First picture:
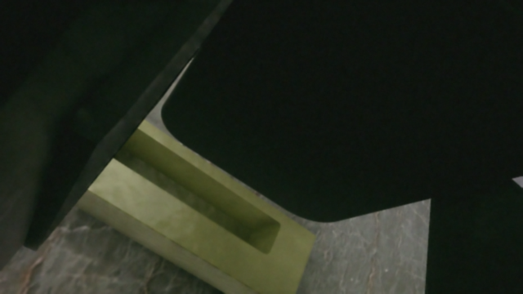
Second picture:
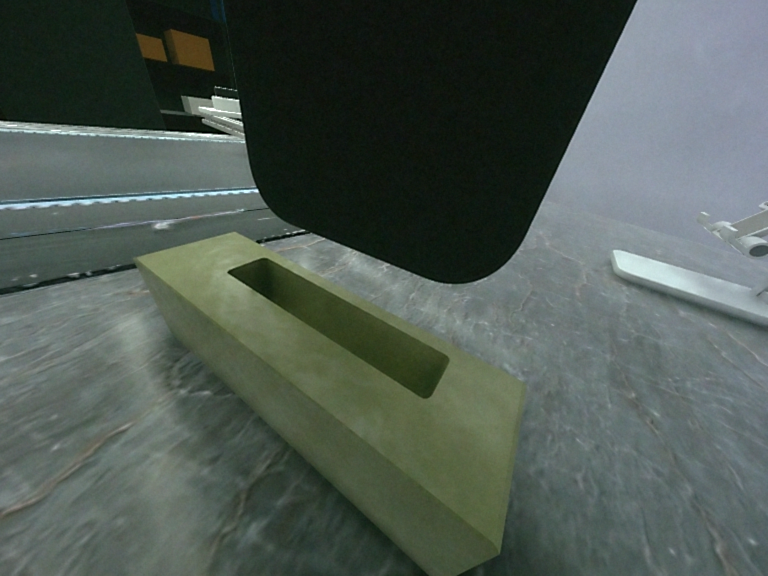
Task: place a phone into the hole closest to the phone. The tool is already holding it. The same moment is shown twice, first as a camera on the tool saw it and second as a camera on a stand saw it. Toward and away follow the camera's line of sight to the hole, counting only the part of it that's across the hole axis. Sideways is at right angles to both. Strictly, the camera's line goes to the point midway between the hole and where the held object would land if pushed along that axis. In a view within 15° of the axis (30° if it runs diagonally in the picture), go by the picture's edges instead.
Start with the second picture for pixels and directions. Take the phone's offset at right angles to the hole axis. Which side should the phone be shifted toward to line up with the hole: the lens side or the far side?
the lens side

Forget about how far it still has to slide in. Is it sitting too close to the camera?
No

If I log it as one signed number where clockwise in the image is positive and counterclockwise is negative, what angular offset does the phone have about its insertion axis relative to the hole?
-2°

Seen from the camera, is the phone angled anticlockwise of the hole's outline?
Yes

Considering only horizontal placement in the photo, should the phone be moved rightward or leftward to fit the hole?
It should be moved leftward.
